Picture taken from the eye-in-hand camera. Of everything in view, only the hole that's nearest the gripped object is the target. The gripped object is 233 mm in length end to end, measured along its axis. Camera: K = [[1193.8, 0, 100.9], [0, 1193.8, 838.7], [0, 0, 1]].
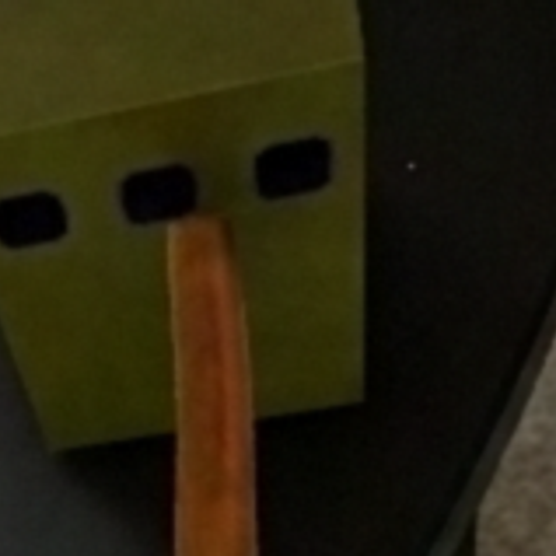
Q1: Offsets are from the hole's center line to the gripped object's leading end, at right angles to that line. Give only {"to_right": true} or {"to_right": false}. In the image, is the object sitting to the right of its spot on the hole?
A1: {"to_right": true}
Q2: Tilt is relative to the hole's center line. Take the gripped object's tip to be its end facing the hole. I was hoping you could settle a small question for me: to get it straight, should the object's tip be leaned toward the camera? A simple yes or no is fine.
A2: Yes
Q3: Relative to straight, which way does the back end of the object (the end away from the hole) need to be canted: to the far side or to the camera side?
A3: Far side
